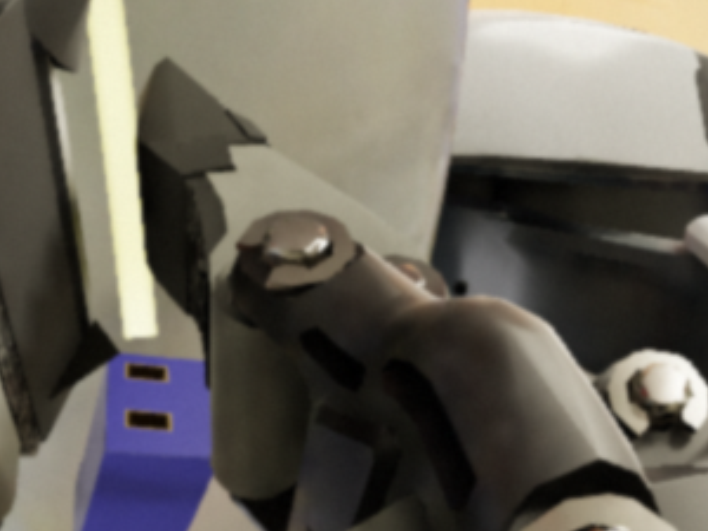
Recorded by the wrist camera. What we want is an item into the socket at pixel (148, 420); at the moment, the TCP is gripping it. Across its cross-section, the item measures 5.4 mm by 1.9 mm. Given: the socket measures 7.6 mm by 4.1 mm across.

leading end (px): (140, 333)
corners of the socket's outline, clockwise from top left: (128, 410), (168, 414), (169, 429), (128, 426)
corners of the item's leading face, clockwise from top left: (124, 332), (156, 329), (157, 335), (124, 338)
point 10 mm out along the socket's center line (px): (159, 383)

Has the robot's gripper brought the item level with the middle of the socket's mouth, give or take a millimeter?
no
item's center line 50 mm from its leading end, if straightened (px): (200, 50)
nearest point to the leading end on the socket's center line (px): (173, 335)
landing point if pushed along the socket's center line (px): (118, 418)

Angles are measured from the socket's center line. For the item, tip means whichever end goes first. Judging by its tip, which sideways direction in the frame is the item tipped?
Right

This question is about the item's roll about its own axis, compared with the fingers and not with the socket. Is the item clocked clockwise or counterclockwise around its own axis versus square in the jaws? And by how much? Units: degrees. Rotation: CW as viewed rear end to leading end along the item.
Can't tell exactly from this view: somewhere between 6.0 degrees clockwise and 23.0 degrees counterclockwise. A closer look or another angle would help.

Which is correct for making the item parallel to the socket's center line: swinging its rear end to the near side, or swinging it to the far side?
near side

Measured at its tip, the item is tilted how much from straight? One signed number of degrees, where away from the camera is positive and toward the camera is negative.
-3.1°

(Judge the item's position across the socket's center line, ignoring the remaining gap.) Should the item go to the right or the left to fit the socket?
It should go to the right.

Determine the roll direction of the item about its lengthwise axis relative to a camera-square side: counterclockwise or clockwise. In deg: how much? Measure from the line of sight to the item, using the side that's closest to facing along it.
Hard to tell from this view: probably between 14.0 degrees clockwise and 14.0 degrees counterclockwise. I'd look again from closer, or from another side.

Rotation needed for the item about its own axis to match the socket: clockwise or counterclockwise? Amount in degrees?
Hard to tell from this view: probably between 9.0 degrees clockwise and 19.0 degrees counterclockwise. A closer look or another angle would help.
